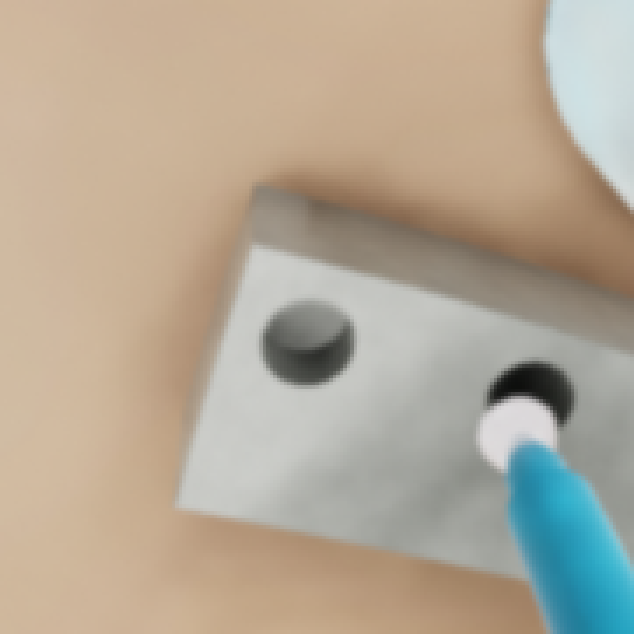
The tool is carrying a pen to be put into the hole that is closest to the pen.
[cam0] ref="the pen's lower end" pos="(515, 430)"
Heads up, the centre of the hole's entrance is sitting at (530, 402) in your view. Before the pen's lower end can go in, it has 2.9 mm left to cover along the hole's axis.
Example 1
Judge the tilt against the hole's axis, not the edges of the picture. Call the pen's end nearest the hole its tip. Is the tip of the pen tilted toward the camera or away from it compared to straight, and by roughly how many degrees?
Away from the camera, 4.9°

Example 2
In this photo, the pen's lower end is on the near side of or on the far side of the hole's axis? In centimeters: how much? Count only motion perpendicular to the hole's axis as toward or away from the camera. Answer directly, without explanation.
Far side, 0.27 cm

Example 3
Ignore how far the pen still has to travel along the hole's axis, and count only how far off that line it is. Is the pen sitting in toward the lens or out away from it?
out
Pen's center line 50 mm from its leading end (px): (570, 552)
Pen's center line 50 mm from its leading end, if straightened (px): (575, 575)
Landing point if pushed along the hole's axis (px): (513, 423)
